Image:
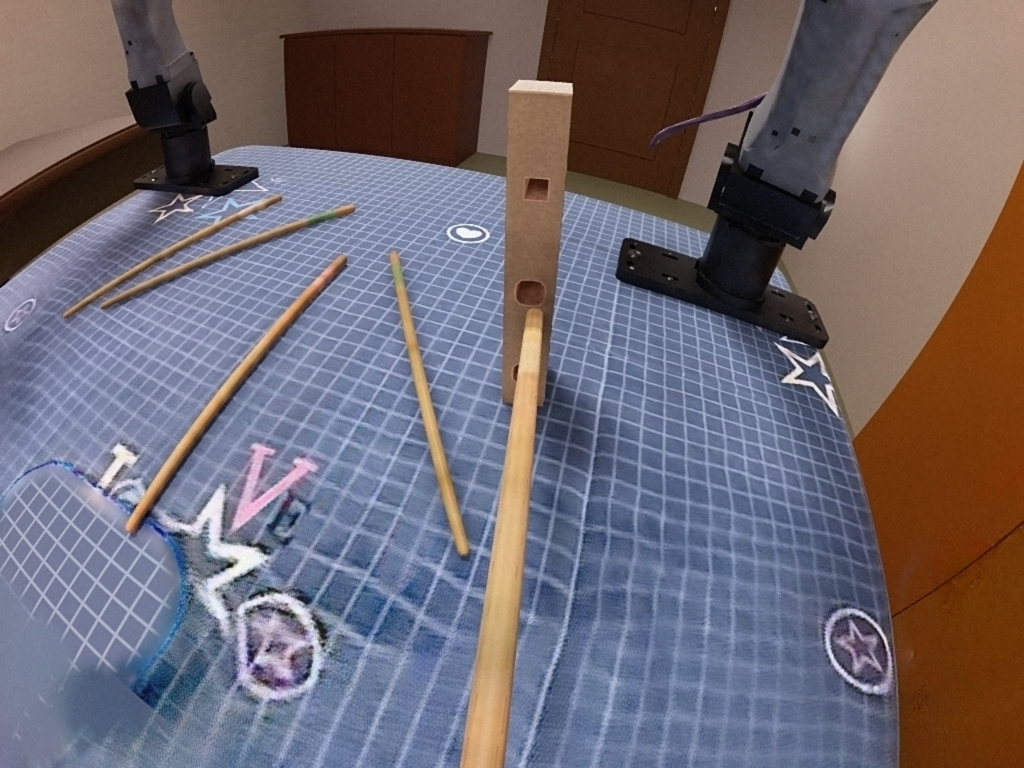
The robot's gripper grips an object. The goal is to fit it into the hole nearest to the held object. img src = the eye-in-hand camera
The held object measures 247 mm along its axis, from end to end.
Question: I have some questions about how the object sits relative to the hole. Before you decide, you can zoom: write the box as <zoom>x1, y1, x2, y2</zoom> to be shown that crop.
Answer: <zoom>450, 250, 580, 380</zoom>
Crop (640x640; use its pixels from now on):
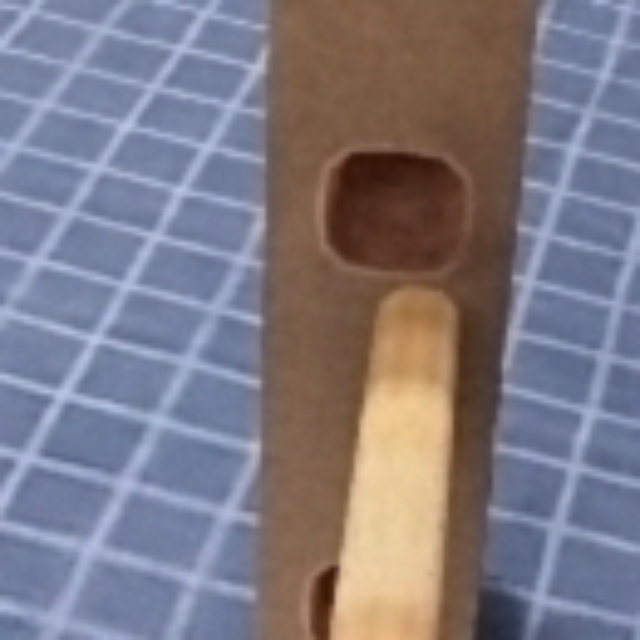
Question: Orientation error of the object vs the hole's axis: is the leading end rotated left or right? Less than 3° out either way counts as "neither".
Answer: neither
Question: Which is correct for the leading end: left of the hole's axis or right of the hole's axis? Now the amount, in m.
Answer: 0.0033 m right
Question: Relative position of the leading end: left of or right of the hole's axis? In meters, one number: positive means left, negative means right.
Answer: -0.0033
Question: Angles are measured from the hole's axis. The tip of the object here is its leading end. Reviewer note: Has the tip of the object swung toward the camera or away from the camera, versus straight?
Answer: The tip has swung 12° away from the camera.
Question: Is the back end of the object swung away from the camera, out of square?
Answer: No
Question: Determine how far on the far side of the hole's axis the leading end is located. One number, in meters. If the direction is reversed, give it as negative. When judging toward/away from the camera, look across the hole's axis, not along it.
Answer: -0.0005
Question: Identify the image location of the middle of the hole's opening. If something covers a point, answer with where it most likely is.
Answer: (395, 213)
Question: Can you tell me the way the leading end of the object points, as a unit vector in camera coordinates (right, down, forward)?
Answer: [0.09, -0.53, 0.84]
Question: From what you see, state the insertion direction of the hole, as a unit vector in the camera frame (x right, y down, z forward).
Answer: [0.11, -0.68, 0.72]
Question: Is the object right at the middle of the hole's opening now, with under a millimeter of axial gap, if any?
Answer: no
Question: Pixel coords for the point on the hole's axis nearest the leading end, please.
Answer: (379, 315)
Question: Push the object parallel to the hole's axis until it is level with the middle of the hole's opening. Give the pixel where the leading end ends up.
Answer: (431, 213)
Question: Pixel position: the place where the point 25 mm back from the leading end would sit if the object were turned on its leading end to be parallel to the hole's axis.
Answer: (394, 505)
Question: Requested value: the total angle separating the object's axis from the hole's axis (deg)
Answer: 12
